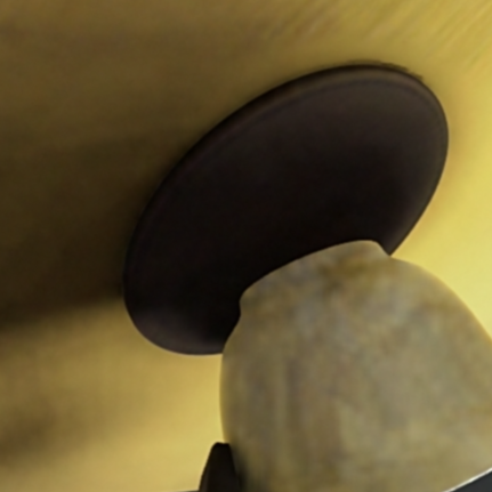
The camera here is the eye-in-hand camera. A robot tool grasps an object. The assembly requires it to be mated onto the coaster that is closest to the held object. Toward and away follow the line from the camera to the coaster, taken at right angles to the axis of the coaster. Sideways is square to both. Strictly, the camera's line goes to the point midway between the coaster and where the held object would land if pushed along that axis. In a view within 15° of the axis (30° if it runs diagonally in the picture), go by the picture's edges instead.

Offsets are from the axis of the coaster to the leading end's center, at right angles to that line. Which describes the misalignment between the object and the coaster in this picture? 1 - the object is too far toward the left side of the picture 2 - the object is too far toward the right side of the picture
1
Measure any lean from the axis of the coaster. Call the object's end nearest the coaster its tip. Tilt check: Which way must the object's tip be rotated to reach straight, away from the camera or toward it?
The tip must be rotated 14° away from the camera.
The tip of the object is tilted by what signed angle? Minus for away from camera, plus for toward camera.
+14°
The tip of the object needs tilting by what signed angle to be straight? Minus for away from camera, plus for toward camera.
-14°
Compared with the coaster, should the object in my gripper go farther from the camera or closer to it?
It should go farther from the camera.
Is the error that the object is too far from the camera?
No
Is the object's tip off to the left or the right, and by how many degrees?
The right, 15°
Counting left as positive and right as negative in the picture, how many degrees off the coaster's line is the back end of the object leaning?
15°
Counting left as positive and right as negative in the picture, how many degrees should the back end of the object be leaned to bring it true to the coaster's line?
-15°
